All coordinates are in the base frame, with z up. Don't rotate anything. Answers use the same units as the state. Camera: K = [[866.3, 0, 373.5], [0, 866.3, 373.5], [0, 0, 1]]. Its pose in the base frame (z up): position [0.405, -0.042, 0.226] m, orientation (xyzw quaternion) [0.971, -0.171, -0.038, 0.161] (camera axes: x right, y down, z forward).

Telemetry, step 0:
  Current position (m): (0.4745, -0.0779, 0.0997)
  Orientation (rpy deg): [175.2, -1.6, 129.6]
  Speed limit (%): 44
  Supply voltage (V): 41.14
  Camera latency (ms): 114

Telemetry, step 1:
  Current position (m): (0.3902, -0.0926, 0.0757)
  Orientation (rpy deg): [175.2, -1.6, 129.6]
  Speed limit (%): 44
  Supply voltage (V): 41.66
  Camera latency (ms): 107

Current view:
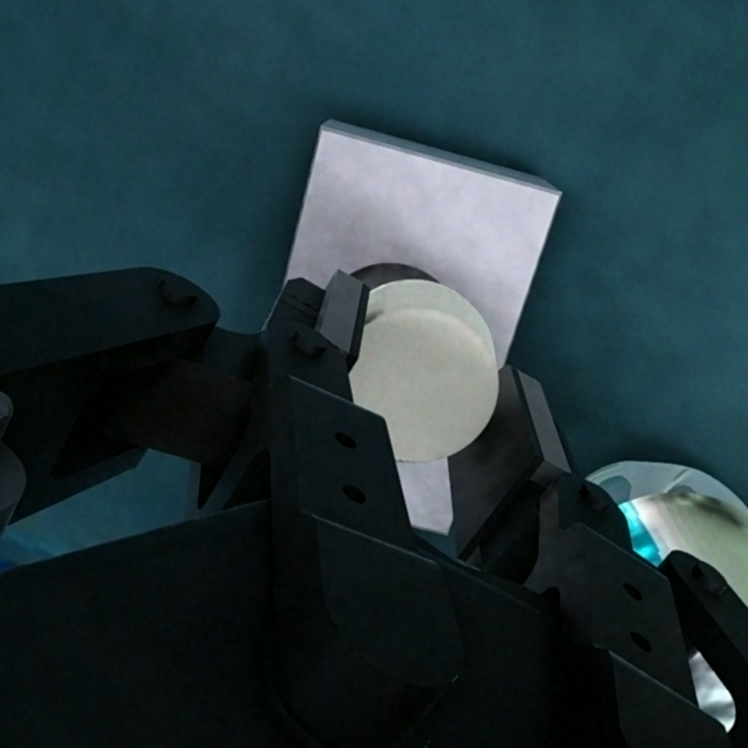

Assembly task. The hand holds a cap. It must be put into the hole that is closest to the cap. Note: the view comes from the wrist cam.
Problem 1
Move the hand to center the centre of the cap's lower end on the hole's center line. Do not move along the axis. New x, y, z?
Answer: (0.3839, -0.0963, 0.0757)

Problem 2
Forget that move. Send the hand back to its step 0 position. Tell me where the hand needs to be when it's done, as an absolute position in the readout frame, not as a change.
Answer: (0.4745, -0.0779, 0.0997)
